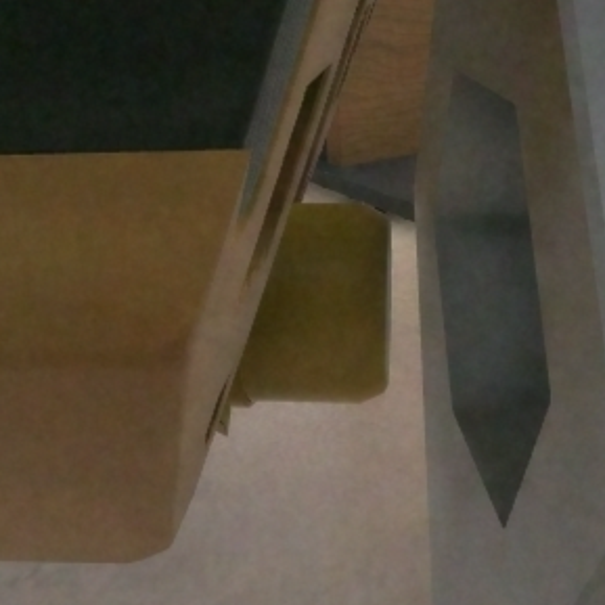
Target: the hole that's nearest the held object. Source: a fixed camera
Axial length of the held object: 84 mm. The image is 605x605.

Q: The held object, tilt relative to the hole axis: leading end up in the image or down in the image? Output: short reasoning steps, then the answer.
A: Leading end at (389, 303)
10 mm back along its center line: (257, 300)
If it were straight, that would be at (255, 313)
The difference has a component of 12.1 px up in the image
At about 13.36 px/mm, that's 12.1 / 13.36 = 0.9 mm
Its rear end leans asin(0.9 / 10) = 5° that way, so its leading end points down in the image
Answer: down
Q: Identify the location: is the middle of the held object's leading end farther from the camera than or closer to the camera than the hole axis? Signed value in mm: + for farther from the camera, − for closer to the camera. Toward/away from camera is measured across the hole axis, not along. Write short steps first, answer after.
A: Leading end at (389, 303), hole at (477, 288)
Gap along the axis ≈ 5.8 mm
Pushed straight in, it lands at (464, 298)
Its miss has a component of 13.8 px farther from the camera
Scale that way ≈ 3.02 px/mm
Offset = 13.8 / 3.02 = 4.6 mm
Answer: 4.6
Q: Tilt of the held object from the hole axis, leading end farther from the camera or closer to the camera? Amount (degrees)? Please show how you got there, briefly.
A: If it were straight, the held object would be seen about 83° from end-on
It's seen about 91° from end-on
Its rear end leans 91 - 83 = 8° farther from the camera, so its leading end points closer to the camera
Answer: 8° closer
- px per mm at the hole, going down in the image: 14.2
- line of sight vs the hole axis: 77°
